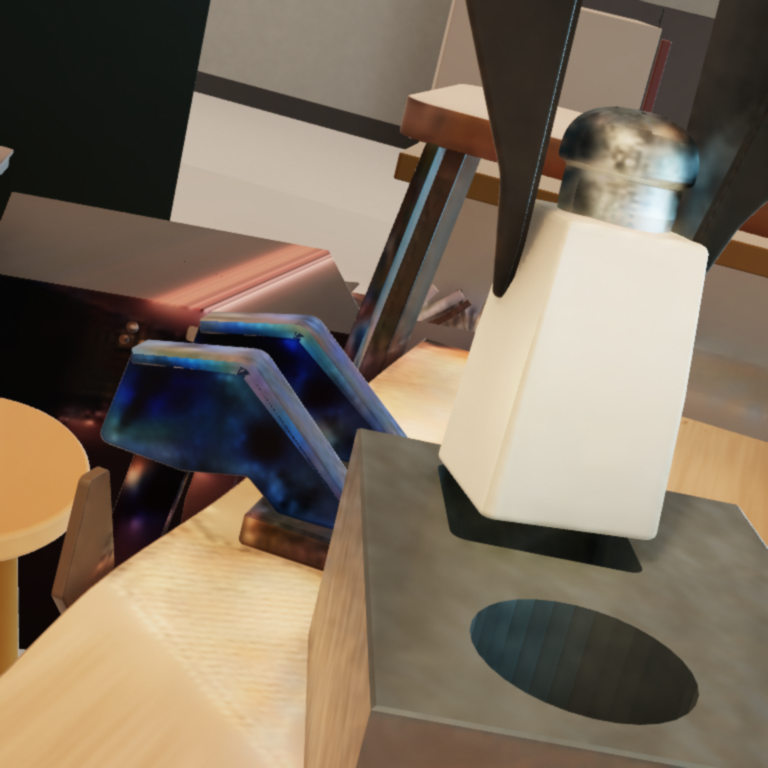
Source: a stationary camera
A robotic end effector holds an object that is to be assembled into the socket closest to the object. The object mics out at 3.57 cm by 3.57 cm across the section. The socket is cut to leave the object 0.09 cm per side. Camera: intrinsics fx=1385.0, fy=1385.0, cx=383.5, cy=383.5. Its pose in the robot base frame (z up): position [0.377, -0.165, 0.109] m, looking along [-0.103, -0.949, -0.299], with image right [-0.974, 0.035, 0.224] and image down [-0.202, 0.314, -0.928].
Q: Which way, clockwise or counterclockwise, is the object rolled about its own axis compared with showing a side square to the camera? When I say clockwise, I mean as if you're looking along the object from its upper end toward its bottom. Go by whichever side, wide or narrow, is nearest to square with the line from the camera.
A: Counterclockwise
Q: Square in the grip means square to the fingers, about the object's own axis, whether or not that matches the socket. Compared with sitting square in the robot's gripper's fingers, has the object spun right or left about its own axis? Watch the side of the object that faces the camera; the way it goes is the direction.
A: Right
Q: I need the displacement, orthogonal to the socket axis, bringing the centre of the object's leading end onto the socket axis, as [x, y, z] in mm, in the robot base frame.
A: [0.2, -0.8, 0.0]
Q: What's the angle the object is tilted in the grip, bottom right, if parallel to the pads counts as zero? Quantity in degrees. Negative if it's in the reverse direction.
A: -0.6
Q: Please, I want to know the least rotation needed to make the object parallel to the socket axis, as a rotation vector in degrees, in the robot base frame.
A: [-4, -1, 0]
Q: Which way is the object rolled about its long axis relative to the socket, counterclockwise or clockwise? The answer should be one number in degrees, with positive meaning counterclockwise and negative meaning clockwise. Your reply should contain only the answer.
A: +9.0
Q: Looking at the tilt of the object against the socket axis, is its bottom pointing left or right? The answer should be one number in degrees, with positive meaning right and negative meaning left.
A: +1.5
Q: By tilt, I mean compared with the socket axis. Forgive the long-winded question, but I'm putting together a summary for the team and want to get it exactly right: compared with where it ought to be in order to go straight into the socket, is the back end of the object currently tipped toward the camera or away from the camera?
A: Away
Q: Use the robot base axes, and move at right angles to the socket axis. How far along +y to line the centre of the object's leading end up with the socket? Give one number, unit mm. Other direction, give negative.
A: -0.8
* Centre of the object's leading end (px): (541, 497)
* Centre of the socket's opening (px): (535, 515)
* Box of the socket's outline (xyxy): [436, 462, 645, 575]
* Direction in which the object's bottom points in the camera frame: [-0.21, 0.95, 0.23]
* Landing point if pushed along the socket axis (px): (536, 517)
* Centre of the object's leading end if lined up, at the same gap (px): (540, 496)
